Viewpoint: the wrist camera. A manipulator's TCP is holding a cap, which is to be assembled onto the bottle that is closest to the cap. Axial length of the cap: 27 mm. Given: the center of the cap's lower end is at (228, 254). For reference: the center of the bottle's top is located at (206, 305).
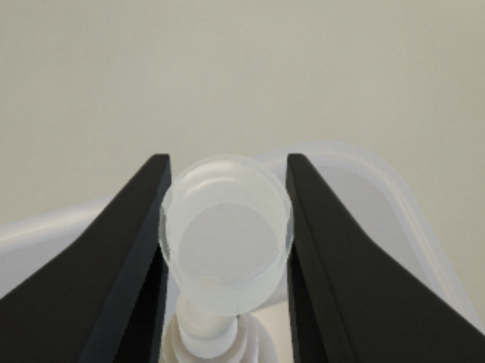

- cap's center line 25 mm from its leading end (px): (226, 221)
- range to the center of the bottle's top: 15.8 cm
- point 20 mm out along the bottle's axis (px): (201, 267)
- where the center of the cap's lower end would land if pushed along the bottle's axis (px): (231, 311)

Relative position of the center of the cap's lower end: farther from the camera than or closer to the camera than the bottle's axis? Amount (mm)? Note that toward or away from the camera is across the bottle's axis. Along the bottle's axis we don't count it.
closer, 2.1 mm

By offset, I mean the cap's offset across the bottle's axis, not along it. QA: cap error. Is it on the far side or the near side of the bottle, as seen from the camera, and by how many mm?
Near side, 2.1 mm

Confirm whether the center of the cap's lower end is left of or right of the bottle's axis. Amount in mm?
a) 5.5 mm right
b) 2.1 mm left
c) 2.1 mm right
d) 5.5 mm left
a

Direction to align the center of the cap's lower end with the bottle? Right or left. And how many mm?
left, 5.5 mm

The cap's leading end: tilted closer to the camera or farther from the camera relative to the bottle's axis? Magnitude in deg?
farther, 13 deg
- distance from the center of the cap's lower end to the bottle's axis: 5.9 mm
